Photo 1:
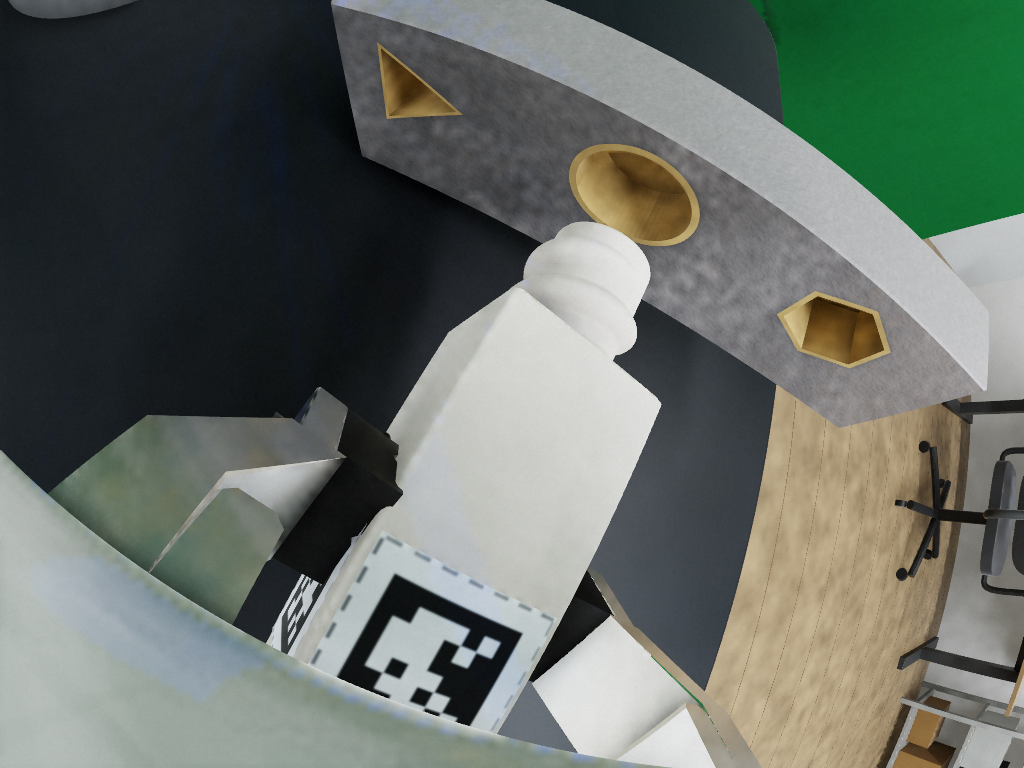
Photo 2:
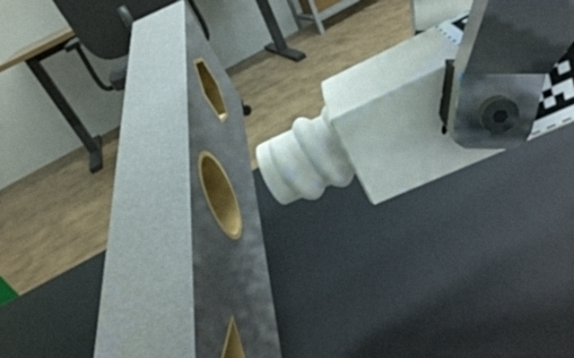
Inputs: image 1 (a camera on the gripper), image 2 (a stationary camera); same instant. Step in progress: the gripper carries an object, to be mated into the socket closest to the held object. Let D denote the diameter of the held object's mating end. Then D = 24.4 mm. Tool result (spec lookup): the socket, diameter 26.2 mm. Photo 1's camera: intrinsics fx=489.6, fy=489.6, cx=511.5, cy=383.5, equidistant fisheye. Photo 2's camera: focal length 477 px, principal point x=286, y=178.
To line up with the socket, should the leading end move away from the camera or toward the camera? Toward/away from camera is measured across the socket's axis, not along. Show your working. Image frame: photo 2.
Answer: Photo 2: leading end at x=271, y=175, socket at x=221, y=194
Photo 1: leading end at x=602, y=258, socket at x=632, y=198
Let g be the gap along the axis, d the offset away from photo 2's camera, and s the offset downward in photo 2
s ≈ 0.0 mm
In photo 2 it looks 16.3 mm out along the axis: 0.96 g + 0.29 d = 16.3
In photo 1 it looks 0.4 mm across the axis (right is positive): 0.68 d - 0.74 s = 0.4
Solving: g = 16.8 mm, d = 0.6 mm
Answer: Toward

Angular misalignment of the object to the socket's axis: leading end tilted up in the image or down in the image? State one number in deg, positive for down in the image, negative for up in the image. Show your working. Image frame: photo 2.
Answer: Leading end at x=271, y=175
50 mm back along its center line: x=425, y=105
If it were straight, that would be at x=427, y=114
The difference has a component of 10.0 px up in the image
At about 3.45 px/mm, that's 10.0 / 3.45 = 2.9 mm
Its back end leans asin(2.9 / 50) = 3° that way, so its leading end points down in the image
Answer: 3

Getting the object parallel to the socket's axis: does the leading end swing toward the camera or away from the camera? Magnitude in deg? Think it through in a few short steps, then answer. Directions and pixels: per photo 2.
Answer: If it were straight, the object would be seen about 79° from end-on
It's seen about 76° from end-on
Its back end leans 79 - 76 = 3° toward the camera, so its leading end points away from the camera
Answer: Toward, 3°
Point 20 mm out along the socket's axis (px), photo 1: x=595, y=268
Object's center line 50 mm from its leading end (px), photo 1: x=476, y=491
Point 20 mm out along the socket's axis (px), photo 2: x=280, y=171
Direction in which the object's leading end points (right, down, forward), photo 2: [-0.89, 0.40, 0.22]
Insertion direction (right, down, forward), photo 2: [-0.92, 0.35, 0.16]
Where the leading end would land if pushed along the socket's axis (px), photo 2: x=221, y=194
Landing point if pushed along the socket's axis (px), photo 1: x=633, y=200
